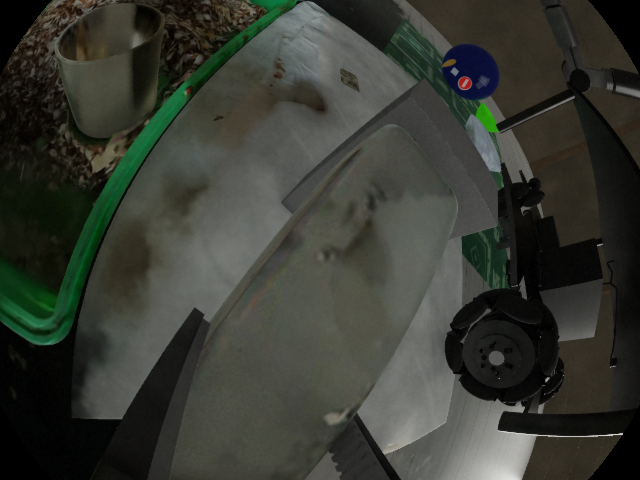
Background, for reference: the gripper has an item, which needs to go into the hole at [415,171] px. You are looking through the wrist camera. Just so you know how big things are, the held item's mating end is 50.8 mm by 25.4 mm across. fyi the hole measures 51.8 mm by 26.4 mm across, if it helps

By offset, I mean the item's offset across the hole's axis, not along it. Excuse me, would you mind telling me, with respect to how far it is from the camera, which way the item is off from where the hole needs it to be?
Too near the camera
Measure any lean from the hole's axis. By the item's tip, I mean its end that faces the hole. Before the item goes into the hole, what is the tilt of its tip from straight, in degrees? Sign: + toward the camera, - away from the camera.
+8.6°
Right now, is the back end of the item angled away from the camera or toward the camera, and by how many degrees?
Away from the camera, 8.6 degrees
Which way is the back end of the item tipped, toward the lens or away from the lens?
Away from the lens
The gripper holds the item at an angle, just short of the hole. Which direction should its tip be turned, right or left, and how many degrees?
Left, 3.3 degrees
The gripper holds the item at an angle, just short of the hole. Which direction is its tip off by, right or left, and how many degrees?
Right, 3.3 degrees
